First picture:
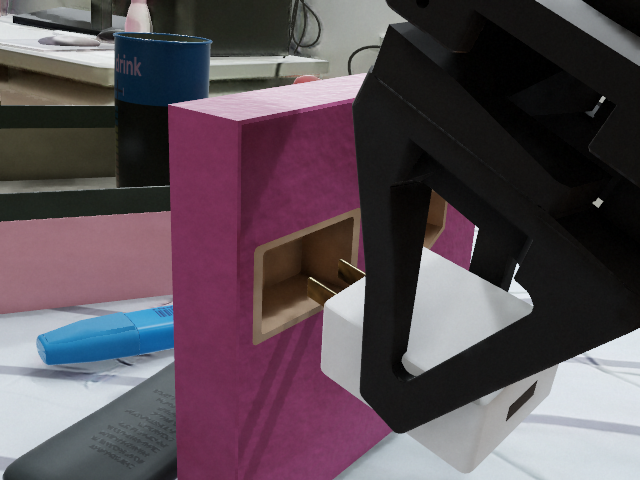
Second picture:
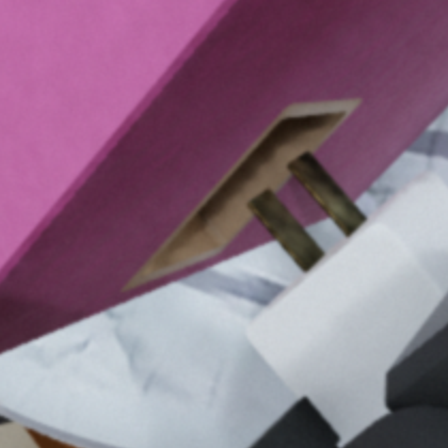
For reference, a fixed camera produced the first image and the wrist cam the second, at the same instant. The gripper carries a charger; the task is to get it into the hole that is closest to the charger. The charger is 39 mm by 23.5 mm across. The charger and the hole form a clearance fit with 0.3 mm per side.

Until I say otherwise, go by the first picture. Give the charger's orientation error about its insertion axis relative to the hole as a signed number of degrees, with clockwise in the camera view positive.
-10.7°

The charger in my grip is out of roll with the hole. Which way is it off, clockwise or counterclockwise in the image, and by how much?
Counterclockwise, by 10.7°.

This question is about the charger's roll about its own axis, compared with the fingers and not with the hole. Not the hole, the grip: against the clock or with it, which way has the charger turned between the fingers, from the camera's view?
against

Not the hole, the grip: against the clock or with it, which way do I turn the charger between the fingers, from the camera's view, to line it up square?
with

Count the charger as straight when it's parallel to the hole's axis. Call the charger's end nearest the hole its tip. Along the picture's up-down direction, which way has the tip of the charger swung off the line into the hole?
Upward

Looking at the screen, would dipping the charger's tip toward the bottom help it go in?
Yes

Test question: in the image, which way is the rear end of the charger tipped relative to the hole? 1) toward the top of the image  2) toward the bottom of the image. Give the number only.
2

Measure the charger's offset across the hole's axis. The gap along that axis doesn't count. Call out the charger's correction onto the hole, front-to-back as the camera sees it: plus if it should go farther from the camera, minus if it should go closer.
-5.2 mm
